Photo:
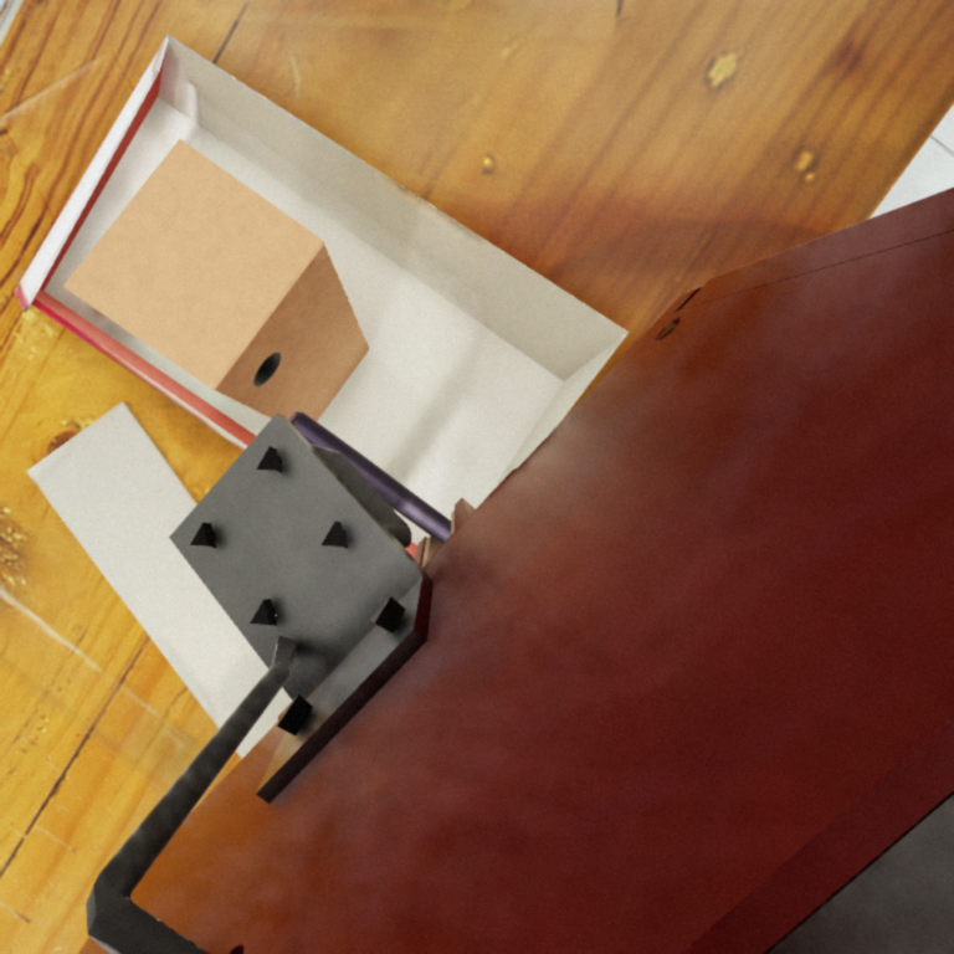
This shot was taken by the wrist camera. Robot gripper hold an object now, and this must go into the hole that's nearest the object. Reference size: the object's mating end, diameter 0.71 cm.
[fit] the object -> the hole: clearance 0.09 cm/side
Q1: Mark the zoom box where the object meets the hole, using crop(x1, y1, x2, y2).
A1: crop(180, 290, 410, 520)
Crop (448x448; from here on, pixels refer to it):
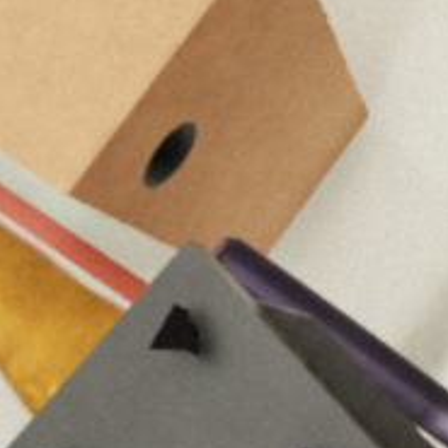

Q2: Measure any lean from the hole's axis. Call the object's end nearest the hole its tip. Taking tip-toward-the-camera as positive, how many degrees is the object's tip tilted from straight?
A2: 27 degrees

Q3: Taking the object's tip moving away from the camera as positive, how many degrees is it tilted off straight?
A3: -27°

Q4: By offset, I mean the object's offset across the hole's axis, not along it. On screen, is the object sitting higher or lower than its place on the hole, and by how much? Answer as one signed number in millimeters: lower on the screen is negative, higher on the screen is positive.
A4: -7 mm

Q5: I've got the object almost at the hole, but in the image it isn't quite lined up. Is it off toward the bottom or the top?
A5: bottom

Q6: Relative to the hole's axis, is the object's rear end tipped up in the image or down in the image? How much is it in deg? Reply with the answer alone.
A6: down, 2°

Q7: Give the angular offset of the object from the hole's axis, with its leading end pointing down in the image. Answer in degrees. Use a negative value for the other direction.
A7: -2
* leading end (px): (216, 251)
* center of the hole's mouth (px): (170, 155)
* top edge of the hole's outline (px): (191, 128)
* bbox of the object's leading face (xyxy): [199, 231, 232, 271]
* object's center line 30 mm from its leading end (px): (390, 378)
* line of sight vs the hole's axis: 69°
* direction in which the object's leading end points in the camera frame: [-0.67, -0.56, -0.48]
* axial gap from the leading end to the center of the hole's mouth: 12 mm
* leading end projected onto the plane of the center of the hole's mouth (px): (139, 198)
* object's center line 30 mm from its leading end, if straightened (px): (406, 382)
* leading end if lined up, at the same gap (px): (246, 208)
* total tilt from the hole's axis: 27°
